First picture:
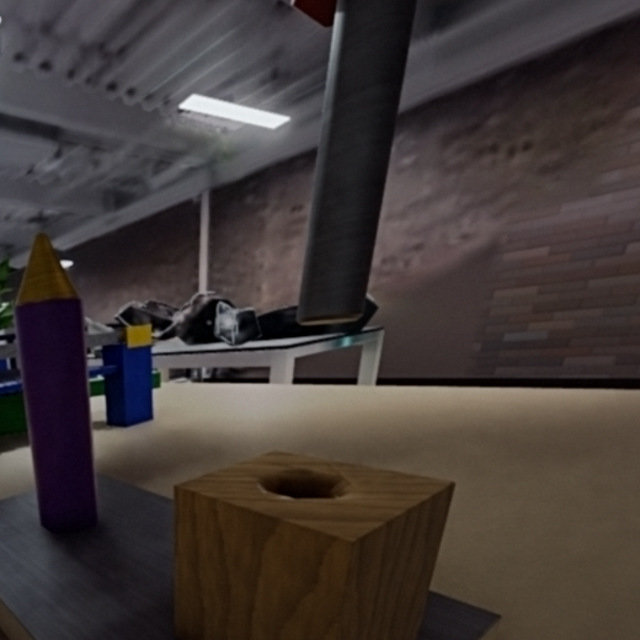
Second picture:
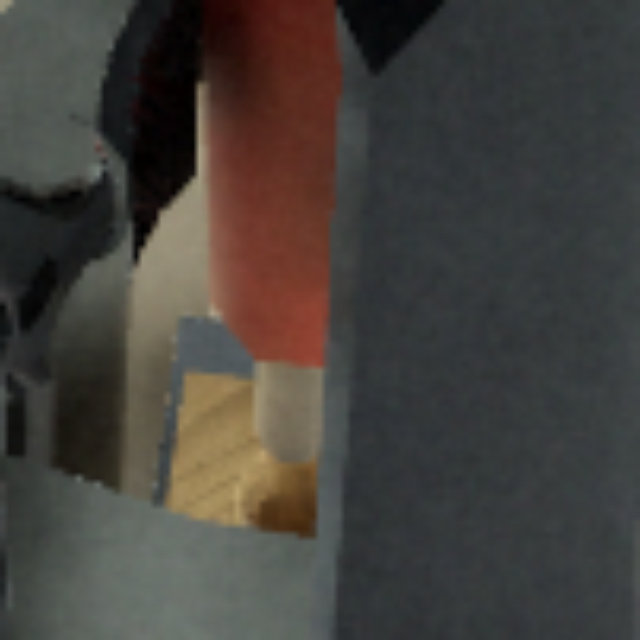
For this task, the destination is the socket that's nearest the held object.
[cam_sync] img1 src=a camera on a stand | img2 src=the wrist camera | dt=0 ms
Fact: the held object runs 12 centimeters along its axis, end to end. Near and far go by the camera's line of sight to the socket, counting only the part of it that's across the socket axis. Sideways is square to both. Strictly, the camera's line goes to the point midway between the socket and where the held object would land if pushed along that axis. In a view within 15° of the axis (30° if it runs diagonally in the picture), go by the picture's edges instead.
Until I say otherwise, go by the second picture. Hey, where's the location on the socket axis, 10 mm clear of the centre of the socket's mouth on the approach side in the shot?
[289, 464]

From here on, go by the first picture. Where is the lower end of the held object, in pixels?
[327, 321]

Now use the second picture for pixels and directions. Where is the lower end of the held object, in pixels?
[292, 427]

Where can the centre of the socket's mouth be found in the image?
[288, 502]

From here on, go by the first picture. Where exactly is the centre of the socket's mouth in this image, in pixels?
[302, 483]

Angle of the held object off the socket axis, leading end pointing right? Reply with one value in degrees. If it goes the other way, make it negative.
-2

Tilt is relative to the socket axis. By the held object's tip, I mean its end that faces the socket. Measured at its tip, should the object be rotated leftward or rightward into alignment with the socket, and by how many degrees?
Rightward, 2°

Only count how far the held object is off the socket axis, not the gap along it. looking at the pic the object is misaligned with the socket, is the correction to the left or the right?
to the left

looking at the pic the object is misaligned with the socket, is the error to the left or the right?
to the right

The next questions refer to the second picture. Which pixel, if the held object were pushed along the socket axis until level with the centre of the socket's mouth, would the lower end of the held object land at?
[290, 525]

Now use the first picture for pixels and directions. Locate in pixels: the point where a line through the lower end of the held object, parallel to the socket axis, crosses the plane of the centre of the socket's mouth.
[309, 478]

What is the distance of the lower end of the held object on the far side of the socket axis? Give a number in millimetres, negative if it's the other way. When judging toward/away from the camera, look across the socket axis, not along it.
3

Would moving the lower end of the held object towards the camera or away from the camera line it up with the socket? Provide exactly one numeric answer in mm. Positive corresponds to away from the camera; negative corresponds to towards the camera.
-3

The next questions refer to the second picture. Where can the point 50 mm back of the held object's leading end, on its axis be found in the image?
[301, 235]

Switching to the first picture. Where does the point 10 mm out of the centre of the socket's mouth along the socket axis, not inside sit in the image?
[309, 425]

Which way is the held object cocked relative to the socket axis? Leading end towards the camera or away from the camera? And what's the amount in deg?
towards, 5 deg

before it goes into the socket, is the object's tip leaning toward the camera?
yes

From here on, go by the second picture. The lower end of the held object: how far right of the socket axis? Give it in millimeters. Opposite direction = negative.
0

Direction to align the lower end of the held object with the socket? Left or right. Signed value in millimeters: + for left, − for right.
0
